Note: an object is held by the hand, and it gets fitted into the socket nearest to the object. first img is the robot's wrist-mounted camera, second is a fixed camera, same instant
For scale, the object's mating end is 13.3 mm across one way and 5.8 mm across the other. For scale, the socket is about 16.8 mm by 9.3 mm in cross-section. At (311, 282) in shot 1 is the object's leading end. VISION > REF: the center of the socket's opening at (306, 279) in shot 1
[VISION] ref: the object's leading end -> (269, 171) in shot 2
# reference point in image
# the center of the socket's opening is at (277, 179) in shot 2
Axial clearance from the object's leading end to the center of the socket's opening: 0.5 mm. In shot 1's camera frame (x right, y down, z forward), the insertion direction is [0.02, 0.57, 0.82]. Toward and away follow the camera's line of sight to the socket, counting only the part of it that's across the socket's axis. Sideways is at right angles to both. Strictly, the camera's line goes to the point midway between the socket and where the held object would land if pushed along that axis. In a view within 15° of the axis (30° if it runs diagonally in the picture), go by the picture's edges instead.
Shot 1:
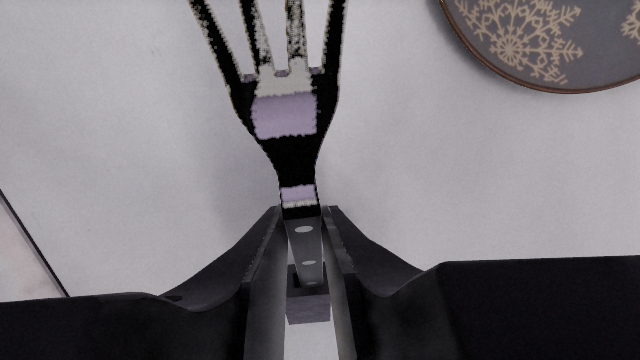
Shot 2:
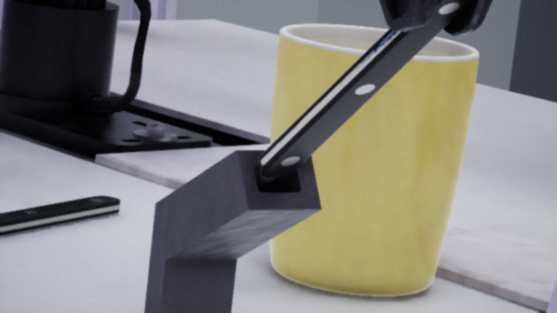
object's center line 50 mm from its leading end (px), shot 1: (308, 261)

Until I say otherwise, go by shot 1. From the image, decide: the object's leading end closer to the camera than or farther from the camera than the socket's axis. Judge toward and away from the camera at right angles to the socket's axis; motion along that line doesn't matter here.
closer

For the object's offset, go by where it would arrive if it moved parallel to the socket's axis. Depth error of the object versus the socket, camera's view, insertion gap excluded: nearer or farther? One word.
nearer
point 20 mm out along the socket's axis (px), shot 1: (304, 265)

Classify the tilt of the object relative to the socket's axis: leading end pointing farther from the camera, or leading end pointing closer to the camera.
farther

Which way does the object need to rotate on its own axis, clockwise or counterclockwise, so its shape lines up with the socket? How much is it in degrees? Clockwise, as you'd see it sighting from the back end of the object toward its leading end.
clockwise, 2 degrees

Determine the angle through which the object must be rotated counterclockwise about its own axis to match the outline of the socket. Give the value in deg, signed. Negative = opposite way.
-2
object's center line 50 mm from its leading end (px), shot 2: (347, 95)

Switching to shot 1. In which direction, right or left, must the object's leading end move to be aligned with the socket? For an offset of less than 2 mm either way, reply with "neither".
left

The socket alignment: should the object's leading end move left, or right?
left
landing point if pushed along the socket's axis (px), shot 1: (311, 282)
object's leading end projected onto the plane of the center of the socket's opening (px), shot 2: (268, 171)
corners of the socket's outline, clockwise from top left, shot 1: (291, 273), (319, 270), (321, 285), (292, 288)
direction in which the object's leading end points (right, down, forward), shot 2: [-0.49, 0.47, 0.73]
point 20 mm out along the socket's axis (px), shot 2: (310, 158)

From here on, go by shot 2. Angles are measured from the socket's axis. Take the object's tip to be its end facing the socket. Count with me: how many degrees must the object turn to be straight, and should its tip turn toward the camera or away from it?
4 degrees, away from the camera.
